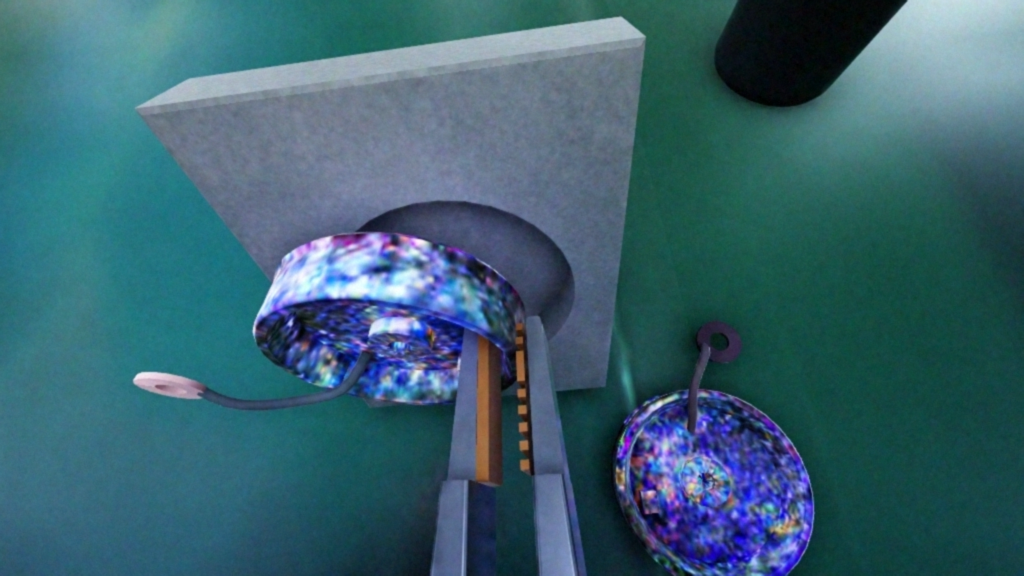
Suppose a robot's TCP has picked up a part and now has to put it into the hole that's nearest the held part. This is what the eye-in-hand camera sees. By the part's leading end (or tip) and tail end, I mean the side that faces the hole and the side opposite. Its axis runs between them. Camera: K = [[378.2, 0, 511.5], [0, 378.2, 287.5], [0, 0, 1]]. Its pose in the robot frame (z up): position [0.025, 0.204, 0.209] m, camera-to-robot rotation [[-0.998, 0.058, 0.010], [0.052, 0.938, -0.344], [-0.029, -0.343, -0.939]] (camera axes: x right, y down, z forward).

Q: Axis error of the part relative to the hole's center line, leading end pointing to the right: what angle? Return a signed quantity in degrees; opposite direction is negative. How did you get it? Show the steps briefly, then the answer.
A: Leading end at (408, 307)
20 mm back along its center line: (395, 366)
If it were straight, that would be at (397, 359)
The difference has a component of 1.1 px to the left
At about 3.63 px/mm, that's 1.1 / 3.63 = 0.3 mm
Its tail end leans asin(0.3 / 20) = 1° that way, so its leading end points to the right
So: +1
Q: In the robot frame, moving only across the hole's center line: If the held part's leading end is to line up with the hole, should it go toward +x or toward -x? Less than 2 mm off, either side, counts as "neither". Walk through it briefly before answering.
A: Move to the right ≈ 15.6 mm, along [-0.96, 0.12, -0.26]
Move away from the viewer ≈ 1.4 mm, along [0.29, 0.41, -0.87]
x: 15.6 × -0.96 + 1.4 × 0.29 = -14.6 mm
So: -x
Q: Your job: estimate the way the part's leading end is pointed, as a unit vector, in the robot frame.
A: [-0.07, -0.97, -0.25]
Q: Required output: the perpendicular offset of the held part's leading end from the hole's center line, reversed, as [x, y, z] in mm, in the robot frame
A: [-14.5, 2.5, -5.3]
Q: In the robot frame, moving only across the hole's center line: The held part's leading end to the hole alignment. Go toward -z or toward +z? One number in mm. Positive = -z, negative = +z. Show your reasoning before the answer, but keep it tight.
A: Move to the right ≈ 15.6 mm, along [-0.96, 0.12, -0.26]
Move away from the viewer ≈ 1.4 mm, along [0.29, 0.41, -0.87]
z: 15.6 × -0.26 + 1.4 × -0.87 = -5.3 mm
So: +5.3
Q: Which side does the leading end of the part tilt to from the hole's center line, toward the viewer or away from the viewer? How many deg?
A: Toward, 11°
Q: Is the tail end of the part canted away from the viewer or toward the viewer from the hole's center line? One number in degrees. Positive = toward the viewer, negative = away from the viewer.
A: -11
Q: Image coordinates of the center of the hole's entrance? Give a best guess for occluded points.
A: (457, 302)
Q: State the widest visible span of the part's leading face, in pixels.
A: 243 px
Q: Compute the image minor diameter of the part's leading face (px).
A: 121 px
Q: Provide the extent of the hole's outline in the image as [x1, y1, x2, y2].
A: [333, 200, 574, 367]
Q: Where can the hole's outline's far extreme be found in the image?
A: (443, 367)
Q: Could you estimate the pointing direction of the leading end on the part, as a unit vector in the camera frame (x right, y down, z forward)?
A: [0.03, -0.82, 0.57]
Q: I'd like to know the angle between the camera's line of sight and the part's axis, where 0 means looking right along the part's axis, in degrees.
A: 60°
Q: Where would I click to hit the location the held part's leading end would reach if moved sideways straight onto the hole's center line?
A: (456, 316)
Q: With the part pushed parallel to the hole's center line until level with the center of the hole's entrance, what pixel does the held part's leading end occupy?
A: (411, 292)
